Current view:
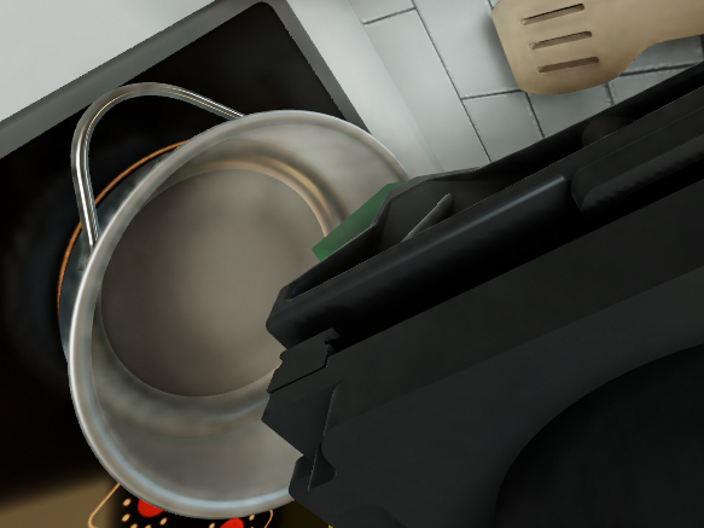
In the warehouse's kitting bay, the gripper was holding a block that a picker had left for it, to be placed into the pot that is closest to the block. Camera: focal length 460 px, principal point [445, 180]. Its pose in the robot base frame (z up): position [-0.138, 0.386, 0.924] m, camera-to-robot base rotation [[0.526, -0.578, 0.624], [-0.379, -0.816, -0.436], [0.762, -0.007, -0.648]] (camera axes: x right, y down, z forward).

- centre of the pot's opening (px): [310, 301]
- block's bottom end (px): [371, 244]
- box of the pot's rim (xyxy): [89, 119, 431, 506]
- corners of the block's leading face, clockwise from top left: [310, 248], [387, 183], [420, 240], [353, 310]
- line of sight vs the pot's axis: 36°
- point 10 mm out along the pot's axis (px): [329, 306]
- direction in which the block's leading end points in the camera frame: [-0.69, 0.08, 0.72]
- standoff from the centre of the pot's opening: 3.4 mm
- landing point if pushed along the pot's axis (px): [365, 243]
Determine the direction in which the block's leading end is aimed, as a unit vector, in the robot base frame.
[0.04, -0.12, -0.99]
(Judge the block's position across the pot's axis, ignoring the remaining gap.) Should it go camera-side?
Yes.
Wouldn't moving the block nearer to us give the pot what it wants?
Yes
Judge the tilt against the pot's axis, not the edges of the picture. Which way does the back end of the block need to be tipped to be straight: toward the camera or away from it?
The back end needs to be tipped away from the camera.
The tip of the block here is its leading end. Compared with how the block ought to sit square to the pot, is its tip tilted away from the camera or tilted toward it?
Away from the camera
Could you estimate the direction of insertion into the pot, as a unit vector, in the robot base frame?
[0.00, 0.00, -1.00]
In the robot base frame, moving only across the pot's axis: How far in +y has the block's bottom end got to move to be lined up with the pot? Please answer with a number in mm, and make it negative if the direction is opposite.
-0.2
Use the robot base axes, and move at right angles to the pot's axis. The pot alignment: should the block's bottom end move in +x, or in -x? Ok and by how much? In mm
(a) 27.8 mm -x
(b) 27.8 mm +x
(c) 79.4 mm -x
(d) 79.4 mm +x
a
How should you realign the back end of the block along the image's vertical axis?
Tilt it down
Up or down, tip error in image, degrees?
Down 2°
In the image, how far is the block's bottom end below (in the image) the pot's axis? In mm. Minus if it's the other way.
-22.2
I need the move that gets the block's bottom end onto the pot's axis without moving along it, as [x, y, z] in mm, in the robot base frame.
[-27.8, -0.2, 0.0]
